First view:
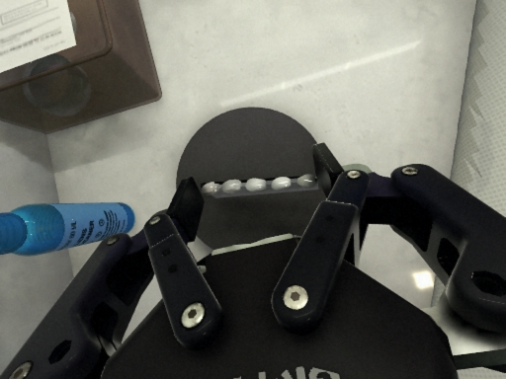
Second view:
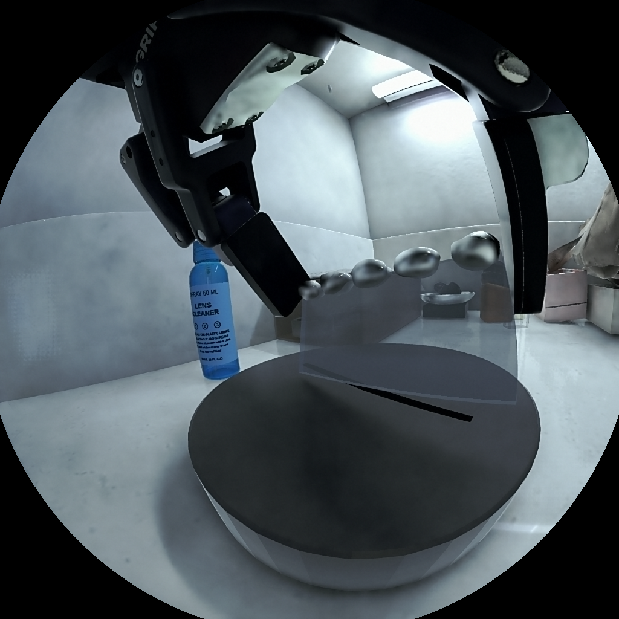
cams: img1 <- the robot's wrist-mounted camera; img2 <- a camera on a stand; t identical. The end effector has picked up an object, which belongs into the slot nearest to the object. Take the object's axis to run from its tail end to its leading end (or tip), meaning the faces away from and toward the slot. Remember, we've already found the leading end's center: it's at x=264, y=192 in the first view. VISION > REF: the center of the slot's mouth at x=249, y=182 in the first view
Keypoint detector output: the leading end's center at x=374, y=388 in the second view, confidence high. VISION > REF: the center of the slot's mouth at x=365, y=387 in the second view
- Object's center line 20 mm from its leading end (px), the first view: x=258, y=187
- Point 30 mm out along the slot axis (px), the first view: x=243, y=178
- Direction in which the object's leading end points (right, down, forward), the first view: [0.24, 0.17, 0.96]
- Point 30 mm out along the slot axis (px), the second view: x=361, y=301
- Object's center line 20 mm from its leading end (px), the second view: x=372, y=317
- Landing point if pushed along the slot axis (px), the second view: x=374, y=408
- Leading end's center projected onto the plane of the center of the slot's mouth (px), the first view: x=265, y=192
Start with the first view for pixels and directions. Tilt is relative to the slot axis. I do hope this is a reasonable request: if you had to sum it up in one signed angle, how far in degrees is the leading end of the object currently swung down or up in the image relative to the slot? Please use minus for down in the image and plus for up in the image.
-7.3°
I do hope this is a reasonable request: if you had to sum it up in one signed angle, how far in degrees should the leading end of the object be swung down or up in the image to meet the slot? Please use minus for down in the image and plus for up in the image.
+7.3°
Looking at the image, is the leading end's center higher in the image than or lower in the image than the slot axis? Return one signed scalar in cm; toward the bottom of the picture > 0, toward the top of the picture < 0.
0.8
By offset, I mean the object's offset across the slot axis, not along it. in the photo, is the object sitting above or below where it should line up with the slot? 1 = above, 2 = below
2
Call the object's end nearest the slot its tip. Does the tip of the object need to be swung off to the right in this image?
No.
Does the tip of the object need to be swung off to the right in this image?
No.
